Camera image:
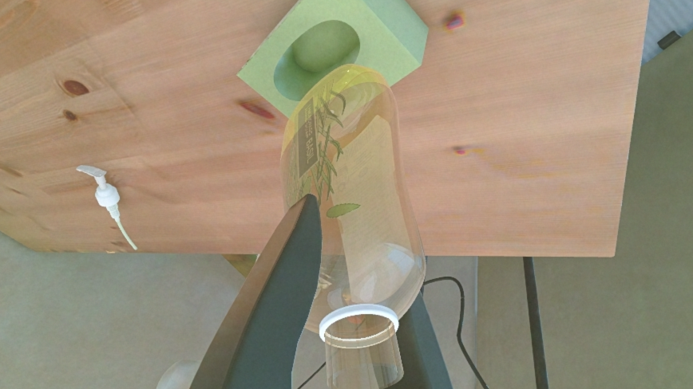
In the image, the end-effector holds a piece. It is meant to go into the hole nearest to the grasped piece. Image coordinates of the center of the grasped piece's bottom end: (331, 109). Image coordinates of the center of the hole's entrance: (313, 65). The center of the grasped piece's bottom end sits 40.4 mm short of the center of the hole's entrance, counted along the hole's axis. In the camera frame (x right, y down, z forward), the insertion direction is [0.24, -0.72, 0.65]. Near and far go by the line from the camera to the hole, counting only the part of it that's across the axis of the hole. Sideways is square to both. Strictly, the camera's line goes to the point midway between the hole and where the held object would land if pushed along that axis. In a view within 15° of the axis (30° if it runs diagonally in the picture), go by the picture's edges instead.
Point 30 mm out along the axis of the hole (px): (298, 91)
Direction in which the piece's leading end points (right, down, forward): [-0.09, -0.65, 0.76]
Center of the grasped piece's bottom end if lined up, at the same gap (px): (292, 101)
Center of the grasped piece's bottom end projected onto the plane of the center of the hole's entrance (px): (348, 71)

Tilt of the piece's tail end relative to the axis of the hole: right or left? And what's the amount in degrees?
Right, 14 deg

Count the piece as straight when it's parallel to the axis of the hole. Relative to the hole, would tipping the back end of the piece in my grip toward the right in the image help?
No

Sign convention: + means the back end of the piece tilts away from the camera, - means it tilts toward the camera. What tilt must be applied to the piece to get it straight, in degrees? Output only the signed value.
+15

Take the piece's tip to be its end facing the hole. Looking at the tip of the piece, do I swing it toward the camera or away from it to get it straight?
Toward
